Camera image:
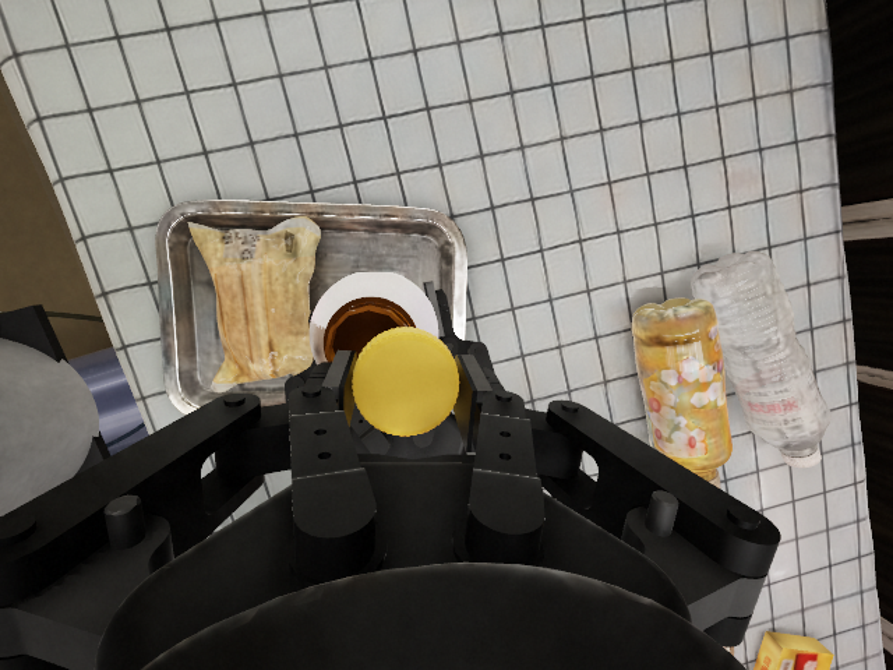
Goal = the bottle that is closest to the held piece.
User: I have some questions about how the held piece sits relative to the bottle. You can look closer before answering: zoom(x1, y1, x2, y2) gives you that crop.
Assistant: zoom(270, 220, 560, 510)
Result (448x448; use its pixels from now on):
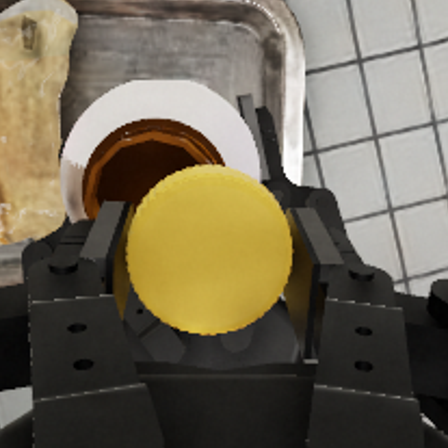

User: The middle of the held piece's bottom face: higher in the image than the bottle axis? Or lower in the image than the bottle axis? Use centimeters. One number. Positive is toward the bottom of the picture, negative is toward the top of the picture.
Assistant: 1.0

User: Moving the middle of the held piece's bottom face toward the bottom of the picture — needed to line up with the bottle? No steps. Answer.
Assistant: No

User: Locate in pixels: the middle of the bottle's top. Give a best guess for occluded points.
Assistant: [153, 201]

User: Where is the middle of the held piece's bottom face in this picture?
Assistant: [209, 242]

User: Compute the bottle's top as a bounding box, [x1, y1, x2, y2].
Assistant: [84, 134, 220, 266]

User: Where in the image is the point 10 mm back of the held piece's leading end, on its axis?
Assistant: [210, 253]

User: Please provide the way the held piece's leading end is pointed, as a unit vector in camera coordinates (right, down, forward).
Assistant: [-0.12, -0.14, 0.98]

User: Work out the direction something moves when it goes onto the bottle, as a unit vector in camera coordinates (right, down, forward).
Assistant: [-0.11, -0.14, 0.98]

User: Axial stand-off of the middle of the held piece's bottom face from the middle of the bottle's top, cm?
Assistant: Unclear when looking along the axis: roughly 0 to 1.3 cm. A side view would help.

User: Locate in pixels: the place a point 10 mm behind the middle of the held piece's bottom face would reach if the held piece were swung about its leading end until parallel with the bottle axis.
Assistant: [210, 253]

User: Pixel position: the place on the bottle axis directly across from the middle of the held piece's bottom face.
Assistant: [151, 204]

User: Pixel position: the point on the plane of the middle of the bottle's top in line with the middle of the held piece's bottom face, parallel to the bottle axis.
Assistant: [209, 238]

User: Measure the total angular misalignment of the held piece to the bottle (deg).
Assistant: 0.3°
